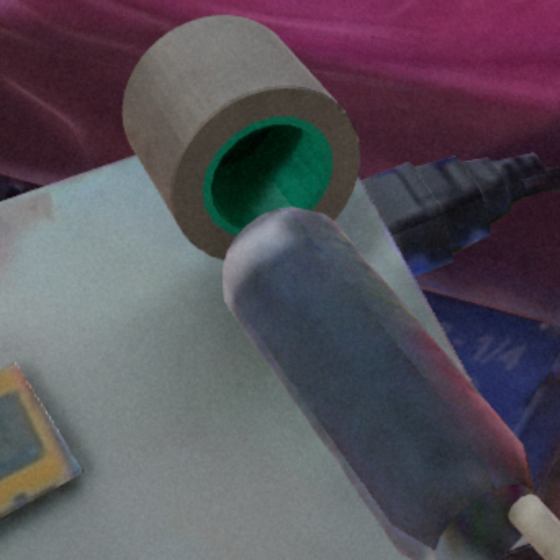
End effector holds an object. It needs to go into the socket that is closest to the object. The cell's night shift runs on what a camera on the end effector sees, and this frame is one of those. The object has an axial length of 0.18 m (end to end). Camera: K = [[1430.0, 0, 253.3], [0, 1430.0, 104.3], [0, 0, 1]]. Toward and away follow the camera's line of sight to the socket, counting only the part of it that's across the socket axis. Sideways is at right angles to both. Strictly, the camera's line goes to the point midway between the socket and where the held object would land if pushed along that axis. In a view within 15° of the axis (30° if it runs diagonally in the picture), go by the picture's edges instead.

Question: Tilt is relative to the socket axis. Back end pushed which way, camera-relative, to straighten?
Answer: Toward the camera.

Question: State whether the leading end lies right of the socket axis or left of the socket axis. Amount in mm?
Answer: 7.1 mm left

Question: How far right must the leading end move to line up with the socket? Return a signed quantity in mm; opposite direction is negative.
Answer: 7.1

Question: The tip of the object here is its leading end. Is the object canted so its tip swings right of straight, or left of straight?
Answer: Left

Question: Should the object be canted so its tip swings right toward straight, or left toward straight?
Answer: Right

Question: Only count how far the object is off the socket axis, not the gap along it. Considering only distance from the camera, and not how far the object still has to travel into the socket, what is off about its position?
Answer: It is too close to the camera

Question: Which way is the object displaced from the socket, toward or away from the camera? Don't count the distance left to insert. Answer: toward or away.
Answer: toward

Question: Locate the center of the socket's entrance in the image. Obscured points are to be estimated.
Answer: [268, 178]

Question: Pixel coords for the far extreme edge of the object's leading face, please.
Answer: [291, 280]

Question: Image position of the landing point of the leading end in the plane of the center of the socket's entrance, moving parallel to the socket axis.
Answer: [203, 152]

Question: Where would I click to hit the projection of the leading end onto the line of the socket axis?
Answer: [340, 275]
